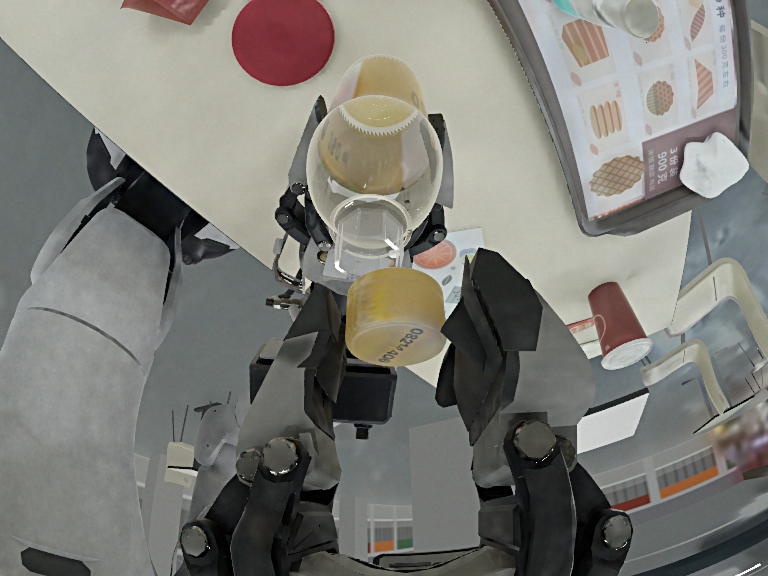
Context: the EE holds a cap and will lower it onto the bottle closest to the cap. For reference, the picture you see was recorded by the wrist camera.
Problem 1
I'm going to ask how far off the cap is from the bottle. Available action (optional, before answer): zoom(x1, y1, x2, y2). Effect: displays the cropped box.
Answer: zoom(290, 200, 470, 380)
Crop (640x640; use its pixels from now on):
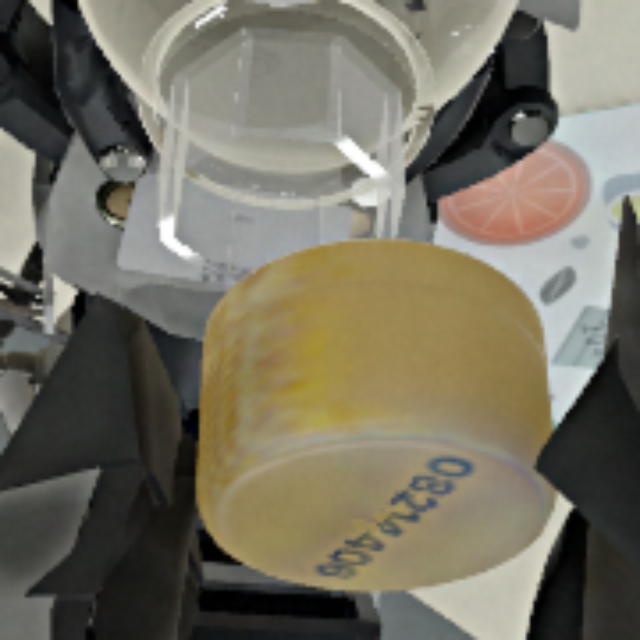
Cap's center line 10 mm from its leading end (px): [376, 446]
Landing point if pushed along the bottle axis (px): [371, 226]
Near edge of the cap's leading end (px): [381, 234]
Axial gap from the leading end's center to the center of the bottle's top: 0.014 m
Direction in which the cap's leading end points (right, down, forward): [0.00, -0.79, 0.61]
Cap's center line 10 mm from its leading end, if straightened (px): [376, 445]
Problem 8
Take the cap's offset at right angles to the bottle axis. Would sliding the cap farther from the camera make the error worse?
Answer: Yes
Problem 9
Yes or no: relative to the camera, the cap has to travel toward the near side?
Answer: Yes
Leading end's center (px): [374, 346]
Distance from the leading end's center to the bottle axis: 0.009 m
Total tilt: 1.0°
